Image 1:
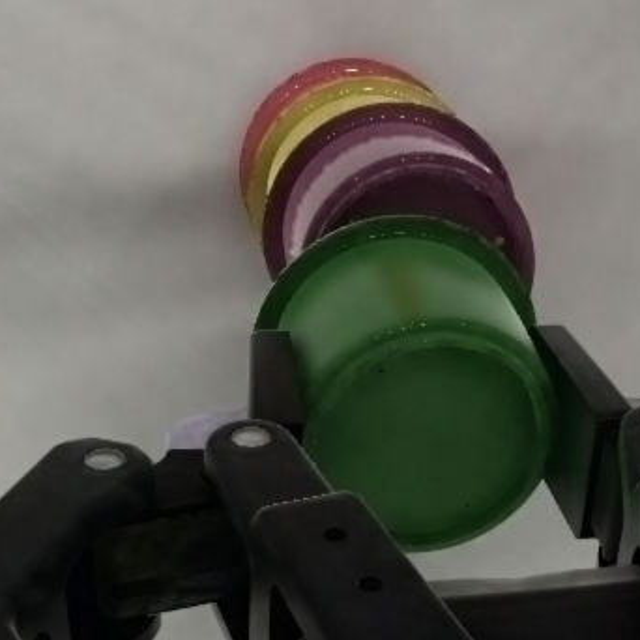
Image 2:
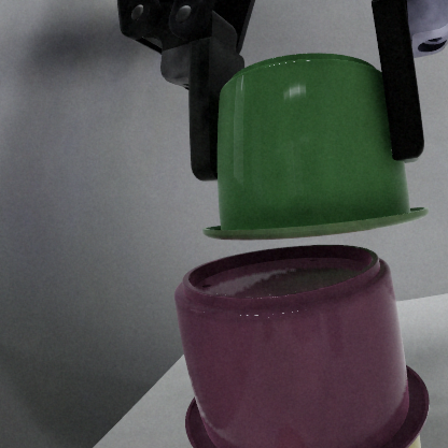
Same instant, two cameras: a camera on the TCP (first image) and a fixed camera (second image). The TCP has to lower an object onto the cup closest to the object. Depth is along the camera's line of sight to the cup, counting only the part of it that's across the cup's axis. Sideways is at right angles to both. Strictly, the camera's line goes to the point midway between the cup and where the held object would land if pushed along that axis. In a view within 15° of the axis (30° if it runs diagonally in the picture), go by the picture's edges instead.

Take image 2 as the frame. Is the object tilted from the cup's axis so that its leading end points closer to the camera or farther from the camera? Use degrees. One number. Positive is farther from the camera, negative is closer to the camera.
-5
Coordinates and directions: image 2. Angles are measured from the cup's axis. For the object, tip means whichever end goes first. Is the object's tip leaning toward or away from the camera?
It's leaning toward the camera.
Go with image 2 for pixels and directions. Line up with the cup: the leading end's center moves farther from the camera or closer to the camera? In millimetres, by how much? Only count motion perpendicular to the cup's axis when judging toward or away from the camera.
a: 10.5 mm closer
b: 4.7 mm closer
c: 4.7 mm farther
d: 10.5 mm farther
a
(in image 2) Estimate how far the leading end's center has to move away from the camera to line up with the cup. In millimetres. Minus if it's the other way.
-10.5
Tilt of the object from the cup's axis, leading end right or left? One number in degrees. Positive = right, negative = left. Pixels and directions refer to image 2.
-1
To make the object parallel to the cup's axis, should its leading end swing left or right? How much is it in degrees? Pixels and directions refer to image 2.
1 deg right
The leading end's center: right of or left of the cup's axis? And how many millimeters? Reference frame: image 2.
9.5 mm right
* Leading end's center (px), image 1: (394, 351)
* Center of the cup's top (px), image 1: (421, 276)
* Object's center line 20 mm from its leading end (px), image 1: (412, 401)
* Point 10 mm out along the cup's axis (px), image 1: (431, 291)
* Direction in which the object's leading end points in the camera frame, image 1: [0.00, -0.29, 0.96]
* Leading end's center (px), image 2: (316, 228)
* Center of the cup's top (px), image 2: (279, 265)
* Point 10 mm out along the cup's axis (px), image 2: (273, 220)
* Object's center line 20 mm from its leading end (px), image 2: (308, 148)
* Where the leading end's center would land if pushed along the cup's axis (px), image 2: (319, 250)
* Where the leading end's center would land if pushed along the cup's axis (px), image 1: (390, 341)
